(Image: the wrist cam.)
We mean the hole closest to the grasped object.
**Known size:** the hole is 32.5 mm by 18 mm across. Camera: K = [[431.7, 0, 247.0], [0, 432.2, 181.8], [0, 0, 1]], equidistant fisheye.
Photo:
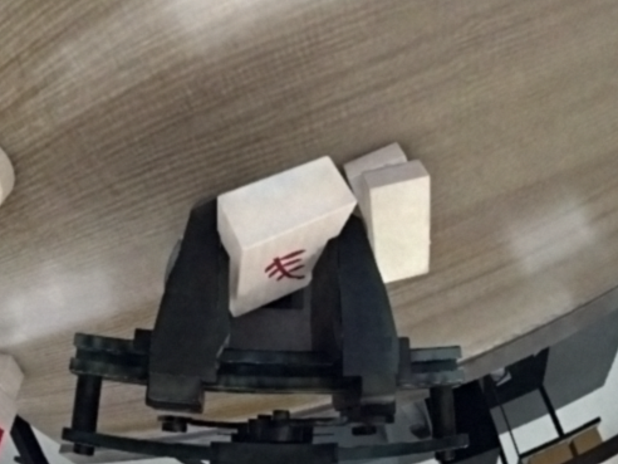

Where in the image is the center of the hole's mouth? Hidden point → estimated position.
(257, 283)

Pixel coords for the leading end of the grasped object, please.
(263, 283)

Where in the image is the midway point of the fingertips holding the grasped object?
(275, 223)

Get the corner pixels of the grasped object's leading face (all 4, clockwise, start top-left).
(216, 281), (290, 250), (309, 284), (233, 318)

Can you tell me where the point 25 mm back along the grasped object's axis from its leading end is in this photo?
(271, 257)

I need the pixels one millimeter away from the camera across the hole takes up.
2.7

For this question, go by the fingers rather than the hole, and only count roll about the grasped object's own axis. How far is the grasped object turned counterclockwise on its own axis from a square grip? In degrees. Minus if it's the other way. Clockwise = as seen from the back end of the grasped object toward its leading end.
27

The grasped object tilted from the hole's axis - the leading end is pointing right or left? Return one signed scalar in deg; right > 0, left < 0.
0

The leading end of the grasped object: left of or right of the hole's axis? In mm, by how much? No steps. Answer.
2.0 mm right

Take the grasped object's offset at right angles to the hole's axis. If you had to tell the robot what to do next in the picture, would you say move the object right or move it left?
I'd say move it left.

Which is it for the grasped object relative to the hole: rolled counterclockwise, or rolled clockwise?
Counterclockwise

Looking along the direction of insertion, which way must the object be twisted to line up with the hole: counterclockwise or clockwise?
clockwise

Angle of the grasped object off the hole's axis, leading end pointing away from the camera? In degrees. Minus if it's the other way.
1

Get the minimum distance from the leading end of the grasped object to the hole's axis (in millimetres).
2.0
